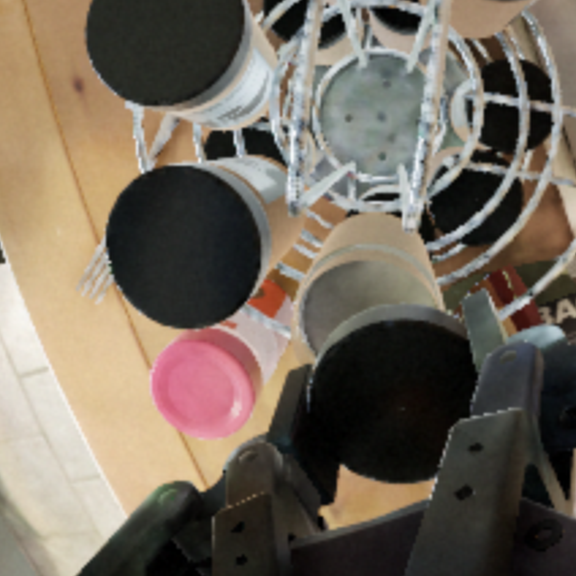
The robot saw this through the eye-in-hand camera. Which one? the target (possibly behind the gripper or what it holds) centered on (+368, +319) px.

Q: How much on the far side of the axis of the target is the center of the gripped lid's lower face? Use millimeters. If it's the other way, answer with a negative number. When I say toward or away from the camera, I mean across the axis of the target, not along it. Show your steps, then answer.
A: Leading end at (402, 386), target at (368, 319)
Gap along the axis ≈ 22.4 mm
Pushed straight on, it lands at (401, 355)
Its miss has a component of 34.6 px away from the camera
Scale that way ≈ 3.31 px/mm
Offset = 34.6 / 3.31 = 10.5 mm
=> 10.5
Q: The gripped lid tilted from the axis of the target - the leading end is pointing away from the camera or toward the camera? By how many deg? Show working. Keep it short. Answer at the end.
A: Leading end at (402, 386)
10 mm back along its center line: (402, 404)
If it were straight, that would be at (403, 402)
The difference has a component of 1.8 px away from the camera
At about 3.76 px/mm, that's 1.8 / 3.76 = 0.5 mm
Its tail end leans asin(0.5 / 10) = 3° that way, so its leading end points toward the camera
=> Toward, 3 degrees
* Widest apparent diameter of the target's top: 133 px
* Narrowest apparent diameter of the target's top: 124 px
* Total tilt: 3 degrees
